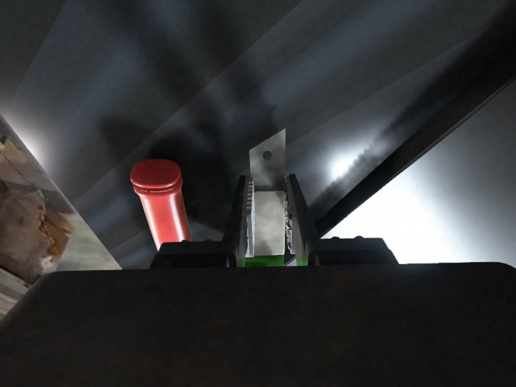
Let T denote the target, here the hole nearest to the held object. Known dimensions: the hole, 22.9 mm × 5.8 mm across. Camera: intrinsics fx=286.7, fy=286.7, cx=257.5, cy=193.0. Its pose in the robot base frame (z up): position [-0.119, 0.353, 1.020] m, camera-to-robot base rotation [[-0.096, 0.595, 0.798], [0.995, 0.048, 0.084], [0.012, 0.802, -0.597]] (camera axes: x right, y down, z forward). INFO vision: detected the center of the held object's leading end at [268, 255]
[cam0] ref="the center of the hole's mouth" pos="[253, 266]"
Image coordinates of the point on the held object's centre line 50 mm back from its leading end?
[269, 190]

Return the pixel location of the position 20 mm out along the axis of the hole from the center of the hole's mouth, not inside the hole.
[255, 253]

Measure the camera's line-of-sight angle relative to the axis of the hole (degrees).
23°

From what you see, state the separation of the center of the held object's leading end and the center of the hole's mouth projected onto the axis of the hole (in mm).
8.4 mm

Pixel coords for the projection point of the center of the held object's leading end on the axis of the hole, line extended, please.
[254, 260]

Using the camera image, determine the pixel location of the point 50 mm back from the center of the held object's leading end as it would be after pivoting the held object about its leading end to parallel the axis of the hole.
[281, 213]

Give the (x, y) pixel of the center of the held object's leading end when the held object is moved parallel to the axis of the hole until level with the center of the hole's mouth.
[267, 260]

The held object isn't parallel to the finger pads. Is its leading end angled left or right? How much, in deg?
Left, 1°

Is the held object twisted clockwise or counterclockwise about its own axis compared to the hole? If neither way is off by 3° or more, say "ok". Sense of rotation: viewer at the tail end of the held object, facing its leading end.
ok

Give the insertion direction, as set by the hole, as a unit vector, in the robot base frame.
[1.00, 0.00, 0.00]

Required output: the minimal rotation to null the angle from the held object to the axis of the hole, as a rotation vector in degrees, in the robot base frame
[0, 20, -6]

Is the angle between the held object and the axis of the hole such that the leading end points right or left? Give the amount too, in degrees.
Right, 10°

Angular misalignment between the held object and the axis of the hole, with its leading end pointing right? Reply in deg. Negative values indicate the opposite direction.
10

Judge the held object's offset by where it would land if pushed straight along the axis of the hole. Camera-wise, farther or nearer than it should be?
Farther

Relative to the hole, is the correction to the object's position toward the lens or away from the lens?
Toward the lens

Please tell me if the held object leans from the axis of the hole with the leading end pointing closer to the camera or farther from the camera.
Closer

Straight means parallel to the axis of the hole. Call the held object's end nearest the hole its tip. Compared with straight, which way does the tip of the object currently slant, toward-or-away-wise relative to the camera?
Toward the camera

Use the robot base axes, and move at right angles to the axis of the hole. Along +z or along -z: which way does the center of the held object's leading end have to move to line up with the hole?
+z

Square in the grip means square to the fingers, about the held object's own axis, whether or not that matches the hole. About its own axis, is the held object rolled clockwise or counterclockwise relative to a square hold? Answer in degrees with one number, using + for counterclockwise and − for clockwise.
1

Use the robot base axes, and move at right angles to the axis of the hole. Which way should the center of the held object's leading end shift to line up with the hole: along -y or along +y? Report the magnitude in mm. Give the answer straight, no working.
-y, 9.3 mm
